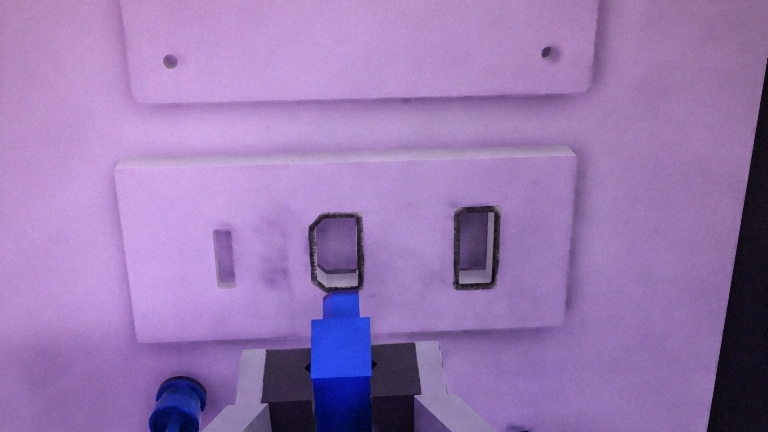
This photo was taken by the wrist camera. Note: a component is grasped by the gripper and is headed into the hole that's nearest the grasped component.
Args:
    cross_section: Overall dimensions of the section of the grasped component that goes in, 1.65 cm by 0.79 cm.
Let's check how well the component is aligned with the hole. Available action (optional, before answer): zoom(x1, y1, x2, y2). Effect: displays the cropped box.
zoom(110, 82, 460, 432)
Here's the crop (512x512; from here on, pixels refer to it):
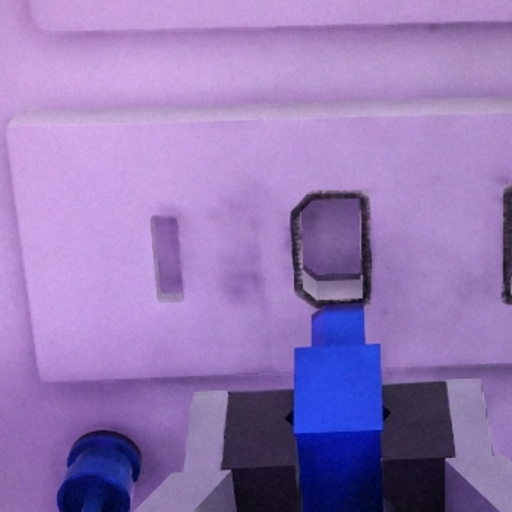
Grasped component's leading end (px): x=339, y=341
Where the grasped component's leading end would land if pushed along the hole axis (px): x=335, y=252
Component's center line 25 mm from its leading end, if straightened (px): x=342, y=430
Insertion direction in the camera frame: [-0.07, -0.37, 0.93]

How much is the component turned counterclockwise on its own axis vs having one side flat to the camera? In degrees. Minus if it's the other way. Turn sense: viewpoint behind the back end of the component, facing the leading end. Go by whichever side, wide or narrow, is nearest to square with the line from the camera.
+1

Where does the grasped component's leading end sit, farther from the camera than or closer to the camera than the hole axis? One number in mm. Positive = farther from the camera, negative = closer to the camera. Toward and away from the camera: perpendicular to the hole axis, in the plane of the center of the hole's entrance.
+0.2

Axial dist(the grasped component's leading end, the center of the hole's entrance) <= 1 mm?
No
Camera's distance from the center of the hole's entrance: 21.9 cm

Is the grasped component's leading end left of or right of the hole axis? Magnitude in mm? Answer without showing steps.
Right, 0.7 mm
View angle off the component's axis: 47 degrees
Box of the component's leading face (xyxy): [311, 302, 364, 377]

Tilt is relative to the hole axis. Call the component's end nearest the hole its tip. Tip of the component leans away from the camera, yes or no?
No

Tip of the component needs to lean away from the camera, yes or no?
Yes
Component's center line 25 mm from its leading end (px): x=342, y=475
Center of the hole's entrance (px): x=331, y=251
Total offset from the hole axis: 0.7 mm
